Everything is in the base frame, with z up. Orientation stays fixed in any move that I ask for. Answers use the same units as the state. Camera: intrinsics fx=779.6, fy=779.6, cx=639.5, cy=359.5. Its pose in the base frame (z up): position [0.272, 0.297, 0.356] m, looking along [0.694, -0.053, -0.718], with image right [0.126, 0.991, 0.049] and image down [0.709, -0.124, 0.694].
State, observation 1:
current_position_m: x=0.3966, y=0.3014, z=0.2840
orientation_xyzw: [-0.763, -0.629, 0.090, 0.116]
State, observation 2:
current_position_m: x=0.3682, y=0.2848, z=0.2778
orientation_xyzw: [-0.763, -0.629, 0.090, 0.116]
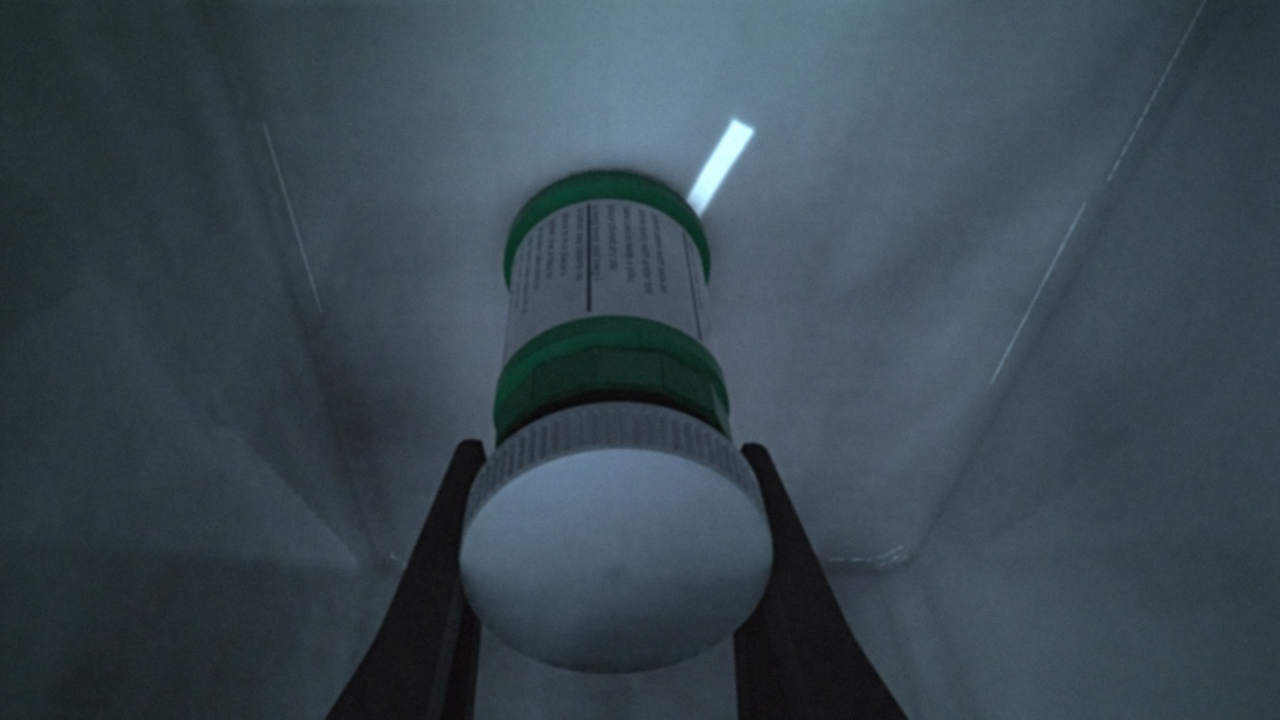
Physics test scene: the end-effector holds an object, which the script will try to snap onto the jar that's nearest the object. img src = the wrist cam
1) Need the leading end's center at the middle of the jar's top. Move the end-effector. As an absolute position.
x=0.3665, y=0.2850, z=0.2685
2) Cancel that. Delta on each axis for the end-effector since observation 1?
x=-0.0284, y=-0.0166, z=-0.0062
